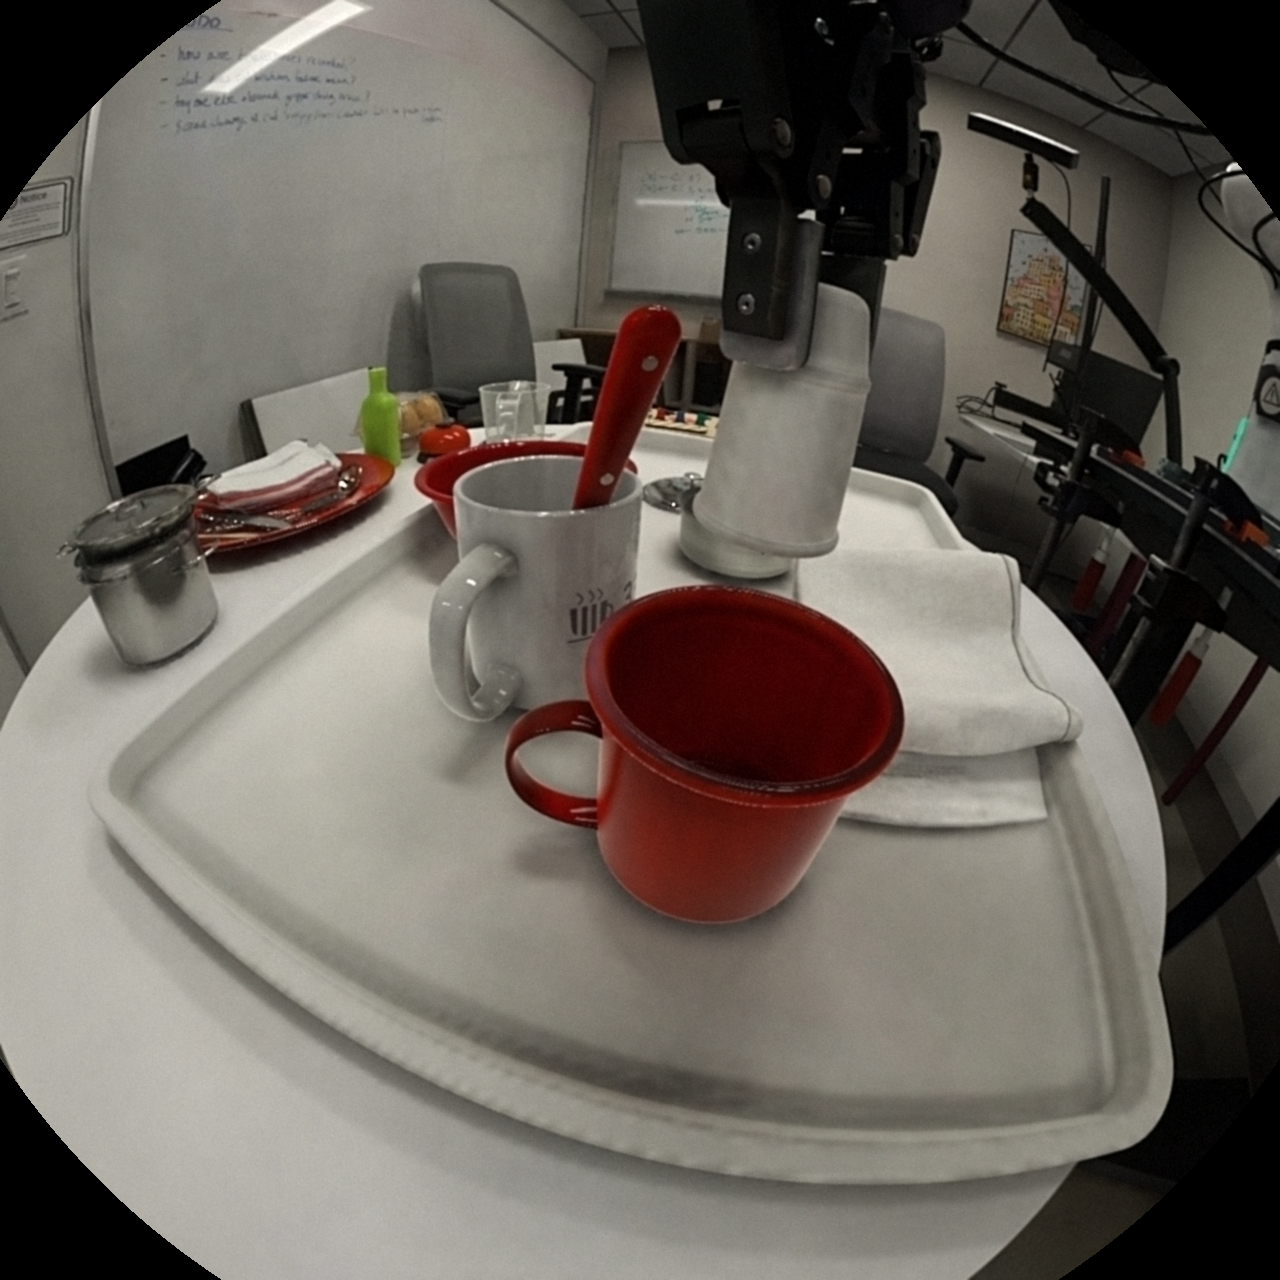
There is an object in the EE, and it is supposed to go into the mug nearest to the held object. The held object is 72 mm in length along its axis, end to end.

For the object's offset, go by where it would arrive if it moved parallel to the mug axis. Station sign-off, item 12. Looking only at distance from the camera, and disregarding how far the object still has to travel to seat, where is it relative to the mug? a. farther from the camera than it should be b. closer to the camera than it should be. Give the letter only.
a

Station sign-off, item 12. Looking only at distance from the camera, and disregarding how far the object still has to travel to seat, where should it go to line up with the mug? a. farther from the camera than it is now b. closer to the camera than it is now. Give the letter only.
b

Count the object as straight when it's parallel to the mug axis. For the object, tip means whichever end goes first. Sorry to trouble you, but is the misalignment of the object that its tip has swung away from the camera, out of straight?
Yes

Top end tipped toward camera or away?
toward

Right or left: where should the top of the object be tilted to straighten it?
left

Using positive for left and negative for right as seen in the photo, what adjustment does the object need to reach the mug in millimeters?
-5.4 mm

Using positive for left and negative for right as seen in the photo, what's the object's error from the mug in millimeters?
+5.4 mm
